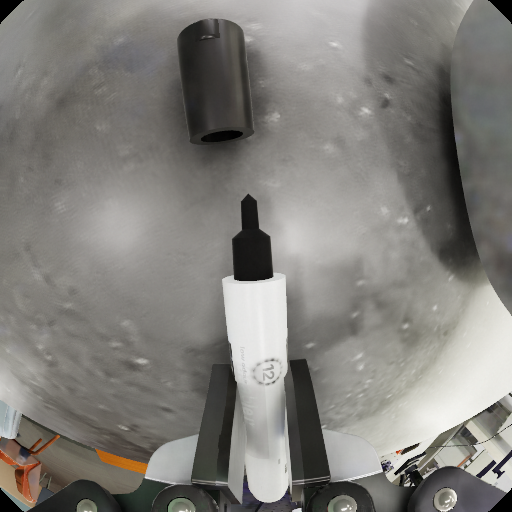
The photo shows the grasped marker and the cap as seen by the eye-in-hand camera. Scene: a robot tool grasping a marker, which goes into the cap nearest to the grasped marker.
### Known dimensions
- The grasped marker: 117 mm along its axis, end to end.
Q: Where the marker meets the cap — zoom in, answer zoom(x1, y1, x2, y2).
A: zoom(70, 60, 330, 320)
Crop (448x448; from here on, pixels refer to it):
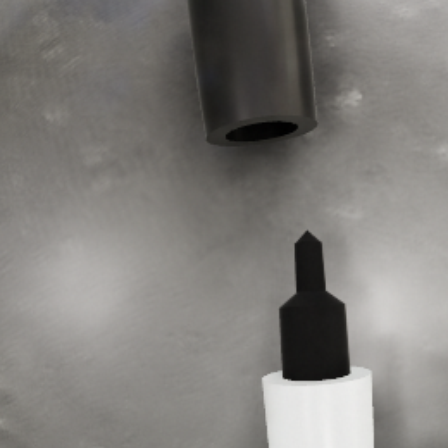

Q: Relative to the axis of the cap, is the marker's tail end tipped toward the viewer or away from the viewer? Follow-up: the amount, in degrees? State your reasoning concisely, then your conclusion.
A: If it were straight, the marker would be seen about 90° from end-on
It's seen about 79° from end-on
Its tail end leans 90 - 79 = 11° toward the viewer, so its leading end points away from the viewer
Answer: toward, 11°

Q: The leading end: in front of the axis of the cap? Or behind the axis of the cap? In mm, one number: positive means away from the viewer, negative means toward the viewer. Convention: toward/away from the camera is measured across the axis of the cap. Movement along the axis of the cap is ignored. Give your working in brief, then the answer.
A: Leading end at (307, 229), cap at (261, 132)
Gap along the axis ≈ 15.2 mm
Pushed straight in, it lands at (293, 128)
Its miss has a component of 0.7 px away from the viewer
Scale that way ≈ 1.65 px/mm
Offset = 0.7 / 1.65 = 0.4 mm
Answer: 0.4

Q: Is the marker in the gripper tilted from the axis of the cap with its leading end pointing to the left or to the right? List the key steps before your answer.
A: Leading end at (307, 229)
20 mm back along its center line: (316, 367)
If it were straight, that would be at (325, 361)
The difference has a component of 10.3 px to the left
At about 6.71 px/mm, that's 10.3 / 6.71 = 1.5 mm
Its tail end leans asin(1.5 / 20) = 4° that way, so its leading end points to the right
Answer: right
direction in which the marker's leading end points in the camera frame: [-0.06, -0.99, -0.08]
